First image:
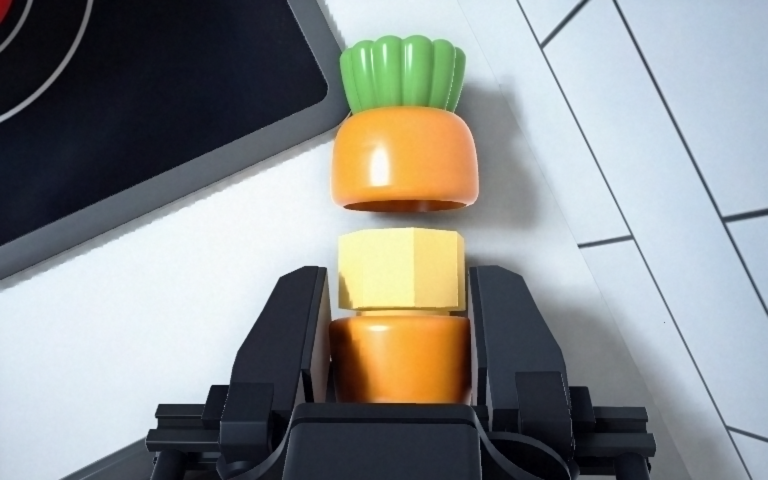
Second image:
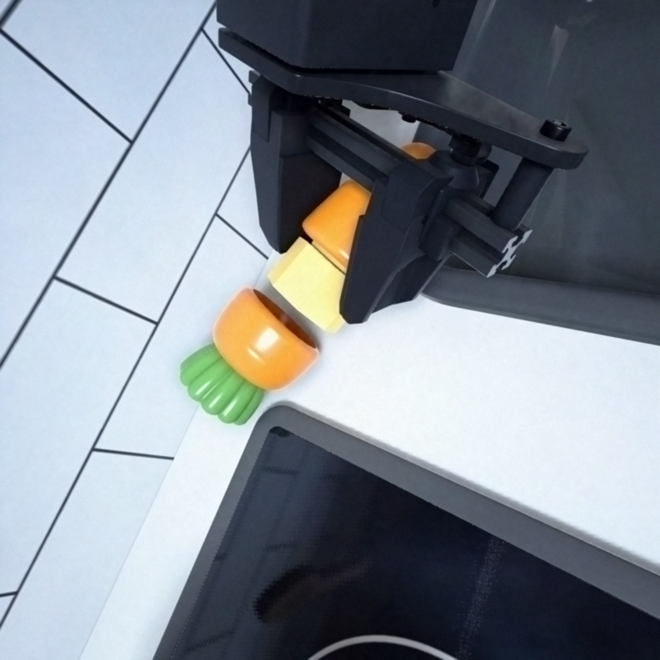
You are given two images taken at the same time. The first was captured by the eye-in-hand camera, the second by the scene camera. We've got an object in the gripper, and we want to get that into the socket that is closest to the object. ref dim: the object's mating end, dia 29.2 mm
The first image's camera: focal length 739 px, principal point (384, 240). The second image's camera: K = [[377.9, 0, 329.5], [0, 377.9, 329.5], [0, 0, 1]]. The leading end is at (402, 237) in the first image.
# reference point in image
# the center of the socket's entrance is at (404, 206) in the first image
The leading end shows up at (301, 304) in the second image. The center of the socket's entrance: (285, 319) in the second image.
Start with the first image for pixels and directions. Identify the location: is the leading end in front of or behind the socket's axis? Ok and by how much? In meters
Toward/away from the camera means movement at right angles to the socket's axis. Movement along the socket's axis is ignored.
0.0000 m

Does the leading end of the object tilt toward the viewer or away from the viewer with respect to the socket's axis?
away

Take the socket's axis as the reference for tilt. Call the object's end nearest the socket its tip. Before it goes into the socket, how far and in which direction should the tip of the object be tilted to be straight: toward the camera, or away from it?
5° toward the camera

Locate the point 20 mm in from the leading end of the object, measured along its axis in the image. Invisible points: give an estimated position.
(402, 318)

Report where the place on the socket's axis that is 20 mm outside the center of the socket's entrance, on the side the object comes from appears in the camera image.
(405, 286)

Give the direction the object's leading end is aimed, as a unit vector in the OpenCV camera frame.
[0.00, -0.99, 0.14]

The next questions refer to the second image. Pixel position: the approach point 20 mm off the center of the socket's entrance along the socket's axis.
(324, 278)

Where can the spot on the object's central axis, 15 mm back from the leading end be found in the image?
(329, 272)

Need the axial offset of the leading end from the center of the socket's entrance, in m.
0.0078

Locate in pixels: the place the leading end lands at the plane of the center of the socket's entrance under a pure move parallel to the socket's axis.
(286, 320)

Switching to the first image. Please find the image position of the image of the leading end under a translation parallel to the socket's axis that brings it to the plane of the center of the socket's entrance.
(401, 206)

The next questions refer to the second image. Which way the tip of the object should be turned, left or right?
It should be turned to the left.

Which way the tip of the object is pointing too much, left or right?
It points too much to the right.
